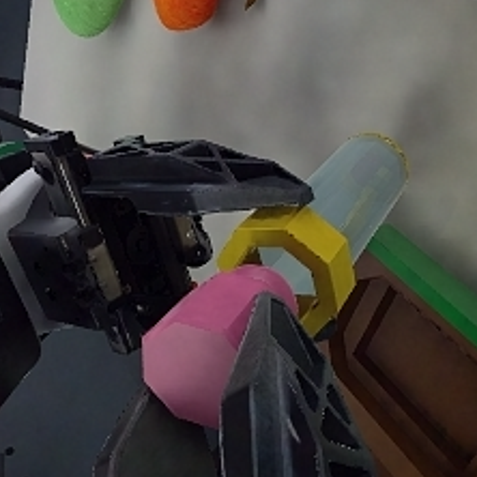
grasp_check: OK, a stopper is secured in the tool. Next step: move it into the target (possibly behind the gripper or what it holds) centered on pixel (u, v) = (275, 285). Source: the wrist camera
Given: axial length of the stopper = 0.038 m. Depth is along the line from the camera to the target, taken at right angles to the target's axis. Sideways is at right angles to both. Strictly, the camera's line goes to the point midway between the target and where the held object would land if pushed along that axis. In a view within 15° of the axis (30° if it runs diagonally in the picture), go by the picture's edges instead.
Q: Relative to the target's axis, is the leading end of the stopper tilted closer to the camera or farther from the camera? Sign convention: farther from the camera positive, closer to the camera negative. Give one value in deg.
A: 11
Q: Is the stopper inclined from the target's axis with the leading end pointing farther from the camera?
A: yes
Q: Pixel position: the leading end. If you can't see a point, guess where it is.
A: (262, 297)
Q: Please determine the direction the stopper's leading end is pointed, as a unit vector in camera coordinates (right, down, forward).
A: [0.29, -0.46, 0.84]
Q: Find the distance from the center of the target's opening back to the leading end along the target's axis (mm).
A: 7.1
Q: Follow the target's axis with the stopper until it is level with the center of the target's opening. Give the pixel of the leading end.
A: (274, 283)
